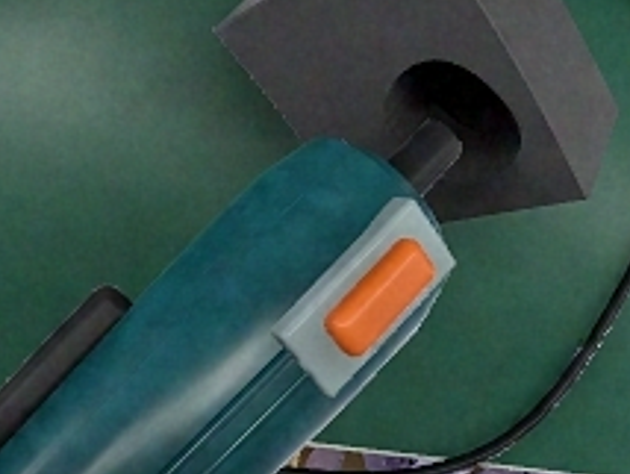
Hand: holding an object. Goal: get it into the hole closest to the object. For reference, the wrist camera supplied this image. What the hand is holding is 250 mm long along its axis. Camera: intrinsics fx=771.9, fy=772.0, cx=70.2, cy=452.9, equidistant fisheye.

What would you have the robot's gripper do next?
Swing the object's tail end 10.1 degrees right and 19.2 degrees towards the camera, pivoting on its leading end. Then guide it straight in.
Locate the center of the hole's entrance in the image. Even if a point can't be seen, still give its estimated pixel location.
[450, 124]
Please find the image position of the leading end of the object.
[443, 137]
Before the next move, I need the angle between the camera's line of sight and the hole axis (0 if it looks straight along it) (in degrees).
40.1 degrees
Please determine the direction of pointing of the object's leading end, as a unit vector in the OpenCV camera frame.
[0.70, -0.71, -0.12]
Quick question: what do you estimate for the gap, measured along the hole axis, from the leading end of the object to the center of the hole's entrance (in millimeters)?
5 mm
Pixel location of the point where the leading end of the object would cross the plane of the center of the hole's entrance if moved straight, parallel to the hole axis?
[451, 123]
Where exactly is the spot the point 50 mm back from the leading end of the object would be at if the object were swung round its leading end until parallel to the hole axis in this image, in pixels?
[329, 319]
